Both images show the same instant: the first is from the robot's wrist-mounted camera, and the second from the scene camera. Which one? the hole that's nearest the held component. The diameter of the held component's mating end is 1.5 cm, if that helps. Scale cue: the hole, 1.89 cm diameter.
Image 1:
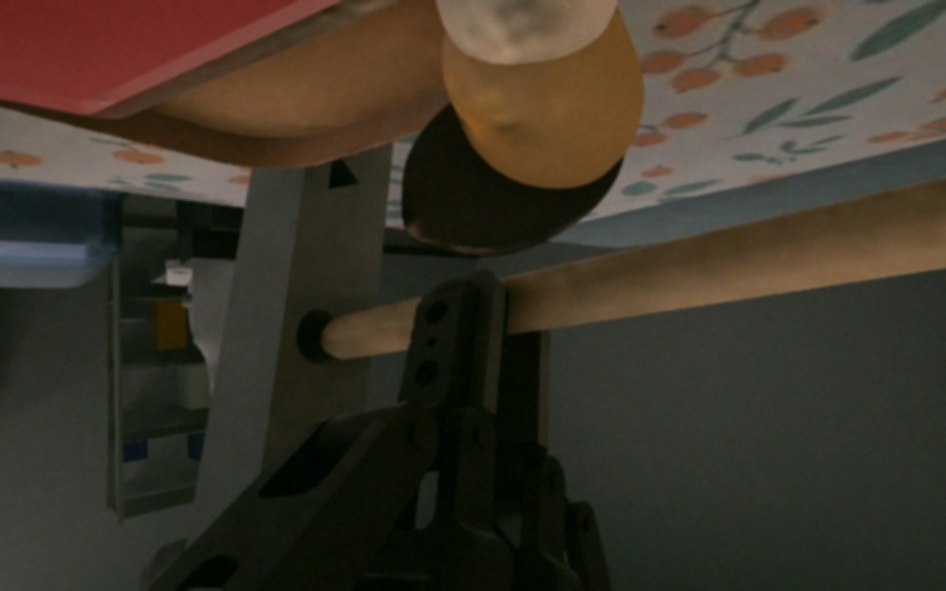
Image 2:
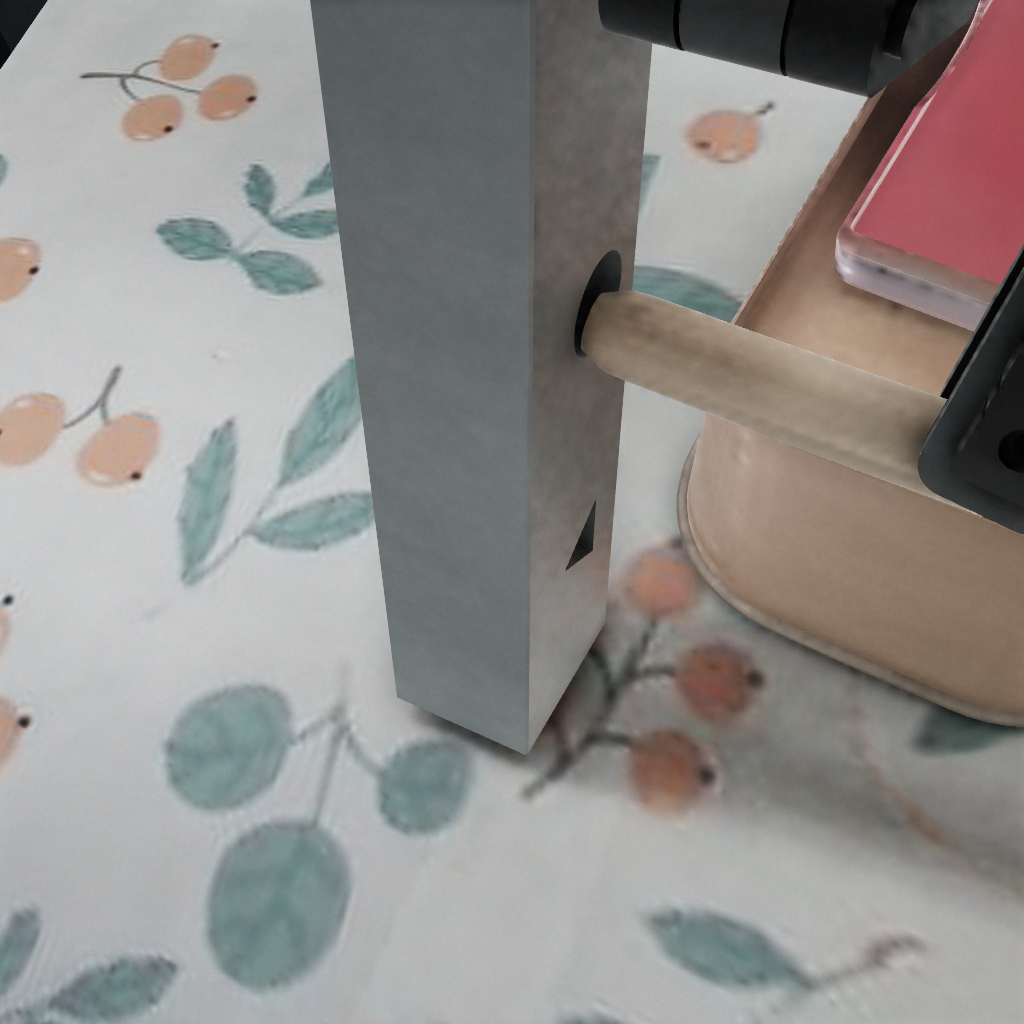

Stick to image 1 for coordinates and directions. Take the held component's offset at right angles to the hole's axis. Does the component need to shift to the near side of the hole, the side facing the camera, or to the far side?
near
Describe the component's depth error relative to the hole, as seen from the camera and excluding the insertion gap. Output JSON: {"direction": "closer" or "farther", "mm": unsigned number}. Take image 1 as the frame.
{"direction": "farther", "mm": 5}
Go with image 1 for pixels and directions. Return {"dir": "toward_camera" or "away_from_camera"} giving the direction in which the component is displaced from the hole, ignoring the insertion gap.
{"dir": "away_from_camera"}
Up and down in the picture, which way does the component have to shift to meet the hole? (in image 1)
Up
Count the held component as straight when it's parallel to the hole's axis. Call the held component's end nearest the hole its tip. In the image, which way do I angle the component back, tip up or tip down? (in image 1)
Tip up
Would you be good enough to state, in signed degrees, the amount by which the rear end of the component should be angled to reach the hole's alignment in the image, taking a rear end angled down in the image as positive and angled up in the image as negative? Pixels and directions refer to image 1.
+5°
